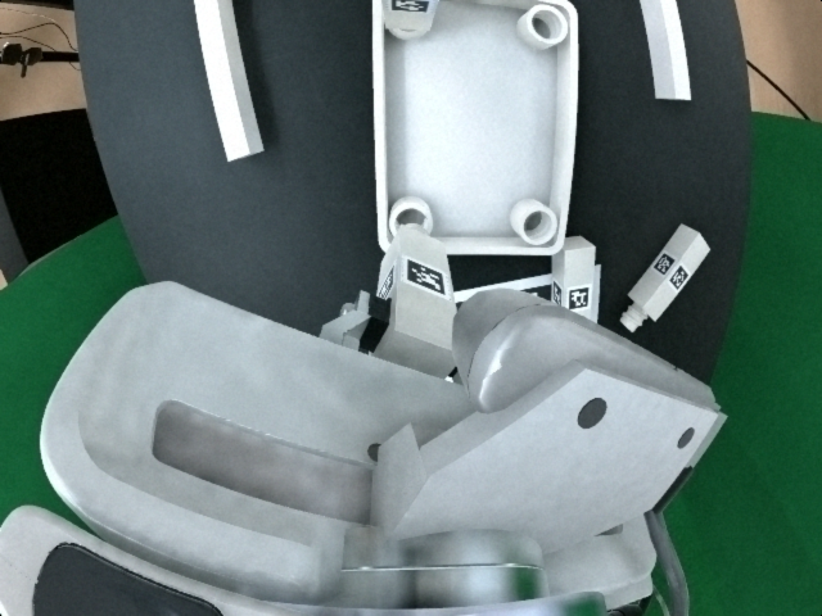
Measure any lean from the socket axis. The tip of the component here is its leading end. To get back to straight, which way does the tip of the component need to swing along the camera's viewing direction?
Away from the camera

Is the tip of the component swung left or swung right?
It's swung right.

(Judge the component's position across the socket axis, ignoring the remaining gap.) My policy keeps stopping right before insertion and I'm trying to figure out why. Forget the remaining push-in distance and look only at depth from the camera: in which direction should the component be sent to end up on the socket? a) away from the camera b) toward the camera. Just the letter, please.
b

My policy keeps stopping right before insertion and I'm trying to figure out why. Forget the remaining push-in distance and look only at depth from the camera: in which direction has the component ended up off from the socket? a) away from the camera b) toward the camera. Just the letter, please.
a

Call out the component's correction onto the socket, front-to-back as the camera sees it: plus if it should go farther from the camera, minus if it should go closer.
-3 mm
